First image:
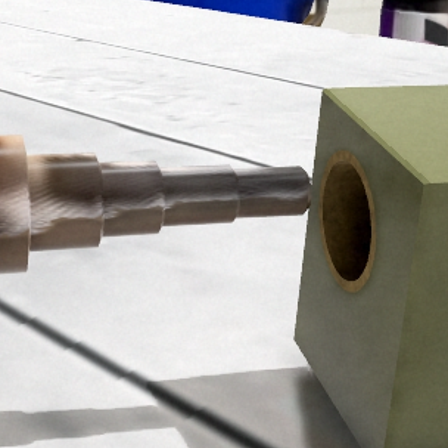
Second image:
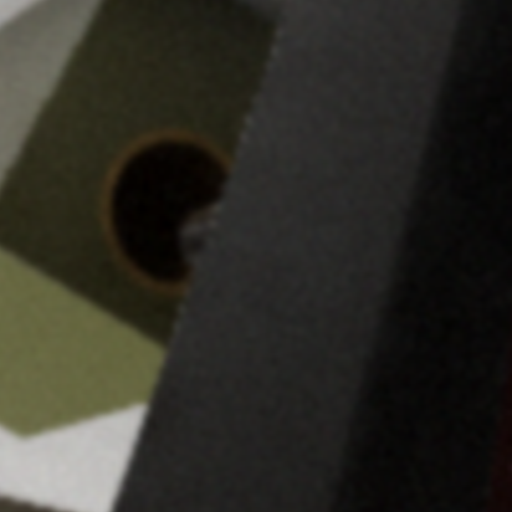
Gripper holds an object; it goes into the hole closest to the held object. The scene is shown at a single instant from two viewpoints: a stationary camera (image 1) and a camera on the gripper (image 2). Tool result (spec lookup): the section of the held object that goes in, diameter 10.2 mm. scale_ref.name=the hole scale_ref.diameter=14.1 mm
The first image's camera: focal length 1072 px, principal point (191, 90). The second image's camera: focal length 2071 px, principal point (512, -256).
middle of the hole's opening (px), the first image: (345, 220)
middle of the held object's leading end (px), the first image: (305, 190)
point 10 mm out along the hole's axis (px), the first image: (264, 225)
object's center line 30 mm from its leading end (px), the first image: (47, 202)
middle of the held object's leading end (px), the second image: (201, 241)
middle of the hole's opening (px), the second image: (177, 211)
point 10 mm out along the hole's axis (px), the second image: (224, 190)
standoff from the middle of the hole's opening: 4.6 mm
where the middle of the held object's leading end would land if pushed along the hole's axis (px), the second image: (180, 250)
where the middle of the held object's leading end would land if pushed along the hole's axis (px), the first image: (342, 188)

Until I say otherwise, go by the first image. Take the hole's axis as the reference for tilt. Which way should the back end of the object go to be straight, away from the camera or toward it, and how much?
Toward the camera, 4 degrees.

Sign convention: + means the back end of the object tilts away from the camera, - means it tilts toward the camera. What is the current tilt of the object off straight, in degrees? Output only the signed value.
+4

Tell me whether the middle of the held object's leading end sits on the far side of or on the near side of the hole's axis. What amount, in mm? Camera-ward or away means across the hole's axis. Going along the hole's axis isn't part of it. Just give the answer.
far side, 0.4 mm

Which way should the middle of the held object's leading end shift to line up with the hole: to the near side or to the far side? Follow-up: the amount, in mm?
near side, 0.4 mm

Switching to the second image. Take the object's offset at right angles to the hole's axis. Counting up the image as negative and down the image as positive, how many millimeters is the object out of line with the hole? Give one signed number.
+3.6 mm
